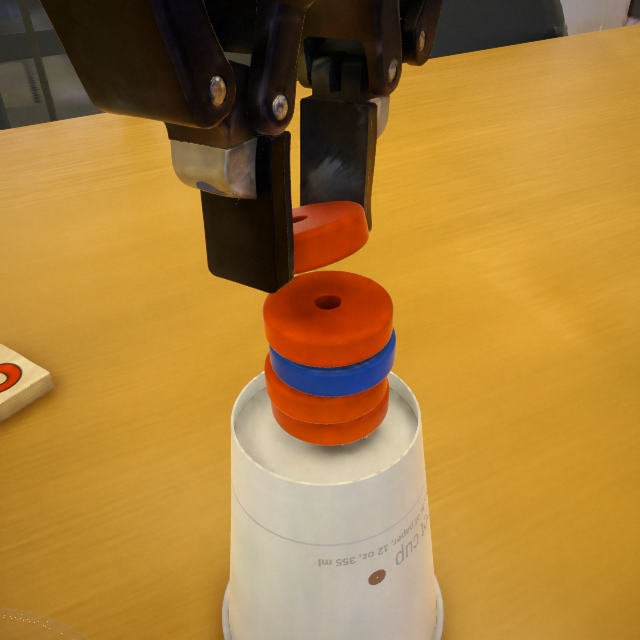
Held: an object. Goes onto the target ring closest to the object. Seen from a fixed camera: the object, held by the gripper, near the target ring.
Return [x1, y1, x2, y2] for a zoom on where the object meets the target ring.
[140, 160, 440, 460]
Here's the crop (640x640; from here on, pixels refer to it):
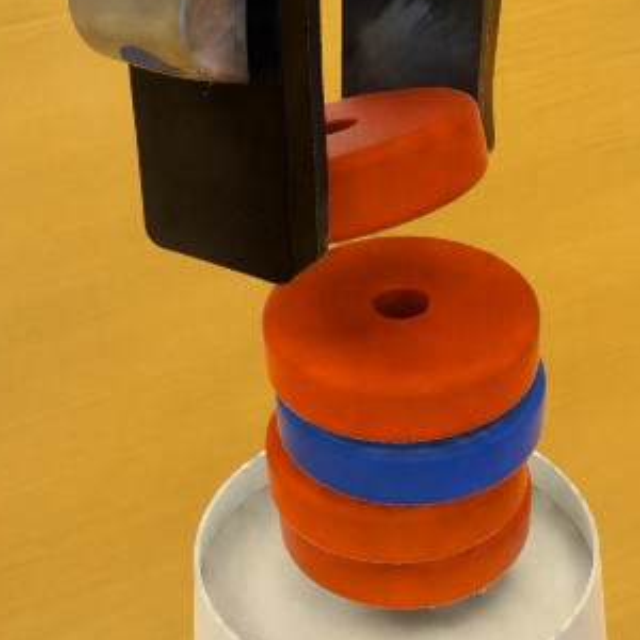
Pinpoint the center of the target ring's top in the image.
(400, 301)
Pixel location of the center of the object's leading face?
(347, 203)
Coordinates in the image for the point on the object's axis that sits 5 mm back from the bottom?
(337, 165)
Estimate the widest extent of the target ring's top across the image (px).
276 px
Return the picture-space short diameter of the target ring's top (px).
151 px
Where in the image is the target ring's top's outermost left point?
(260, 307)
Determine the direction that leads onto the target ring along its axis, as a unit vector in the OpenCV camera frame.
[0.03, 0.82, 0.58]
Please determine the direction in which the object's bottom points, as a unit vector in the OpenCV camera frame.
[0.23, 0.91, 0.35]
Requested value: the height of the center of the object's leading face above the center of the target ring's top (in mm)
15 mm
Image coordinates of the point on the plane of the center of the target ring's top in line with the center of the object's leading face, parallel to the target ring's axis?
(352, 303)
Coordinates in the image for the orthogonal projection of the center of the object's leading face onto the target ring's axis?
(397, 201)
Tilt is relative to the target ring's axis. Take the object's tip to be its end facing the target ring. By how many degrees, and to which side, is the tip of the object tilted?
12° to the right
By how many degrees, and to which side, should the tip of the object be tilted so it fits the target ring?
12° to the left
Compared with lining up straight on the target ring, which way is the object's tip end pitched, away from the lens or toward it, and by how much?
Toward the lens, 15°
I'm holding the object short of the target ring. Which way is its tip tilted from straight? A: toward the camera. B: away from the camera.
A
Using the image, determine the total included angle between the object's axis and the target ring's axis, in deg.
19°
